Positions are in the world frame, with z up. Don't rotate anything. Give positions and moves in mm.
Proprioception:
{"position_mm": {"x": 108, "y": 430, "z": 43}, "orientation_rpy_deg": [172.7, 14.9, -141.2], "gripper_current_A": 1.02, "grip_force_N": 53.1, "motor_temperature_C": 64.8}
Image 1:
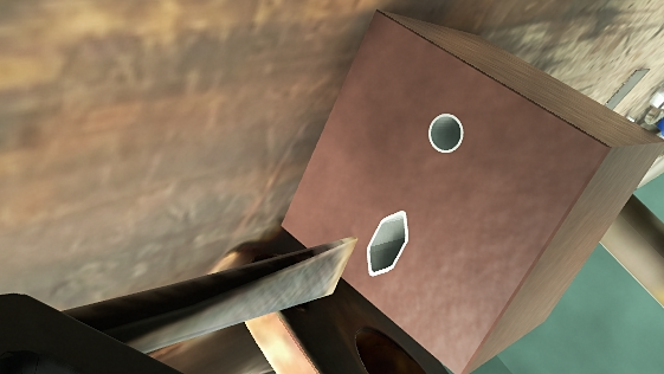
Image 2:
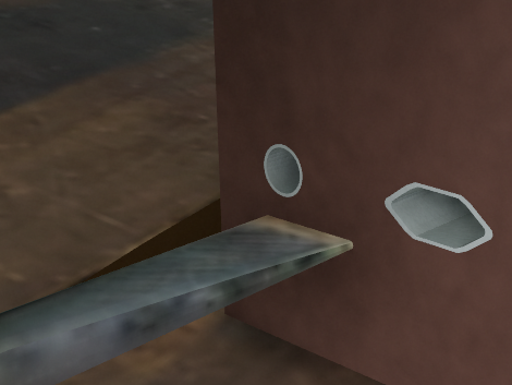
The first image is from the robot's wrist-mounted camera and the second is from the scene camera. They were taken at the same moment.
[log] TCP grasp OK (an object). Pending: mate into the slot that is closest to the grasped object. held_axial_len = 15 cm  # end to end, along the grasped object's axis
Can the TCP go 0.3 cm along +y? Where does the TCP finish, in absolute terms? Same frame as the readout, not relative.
{"x": 108, "y": 433, "z": 43}
